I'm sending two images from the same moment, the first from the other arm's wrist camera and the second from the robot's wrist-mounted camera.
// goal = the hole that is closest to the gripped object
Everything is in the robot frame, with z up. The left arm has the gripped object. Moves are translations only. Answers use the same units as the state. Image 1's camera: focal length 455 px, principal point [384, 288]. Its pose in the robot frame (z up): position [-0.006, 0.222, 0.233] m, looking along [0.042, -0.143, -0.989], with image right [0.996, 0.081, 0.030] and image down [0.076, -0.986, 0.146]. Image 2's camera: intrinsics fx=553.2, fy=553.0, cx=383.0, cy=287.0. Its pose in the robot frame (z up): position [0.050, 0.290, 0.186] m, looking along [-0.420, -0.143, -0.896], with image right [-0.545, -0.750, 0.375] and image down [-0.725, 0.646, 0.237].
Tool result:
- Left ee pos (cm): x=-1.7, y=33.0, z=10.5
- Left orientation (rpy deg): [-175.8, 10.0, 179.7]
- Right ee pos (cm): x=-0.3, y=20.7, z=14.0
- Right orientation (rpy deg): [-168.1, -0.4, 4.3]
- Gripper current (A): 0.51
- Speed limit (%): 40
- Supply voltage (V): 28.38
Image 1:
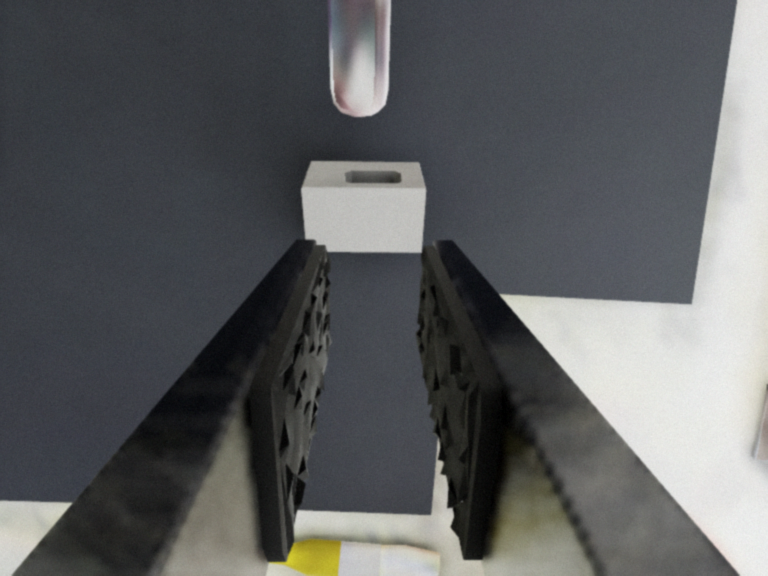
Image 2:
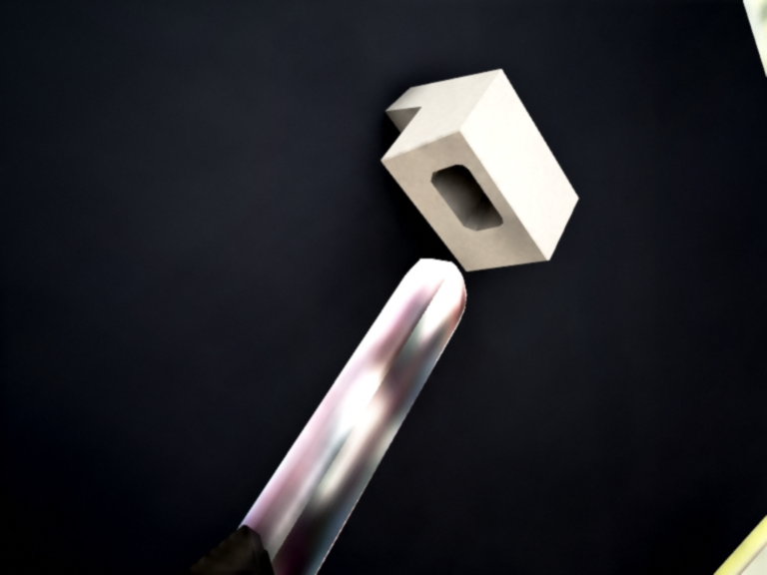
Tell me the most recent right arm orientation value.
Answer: [-168.1, -0.4, 4.3]
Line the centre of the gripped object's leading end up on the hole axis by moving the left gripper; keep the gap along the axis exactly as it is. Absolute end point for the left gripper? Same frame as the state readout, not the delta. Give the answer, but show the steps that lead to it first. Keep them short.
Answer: Now at x=-1.7, y=33.0, z=10.5
Move by x=0.5, y=0.2, z=-0.3
x: -1.7 + 0.5 = -1.2
y: 33.0 + 0.2 = 33.2
z: 10.5 - 0.3 = 10.2
=> x=-1.2, y=33.2, z=10.2
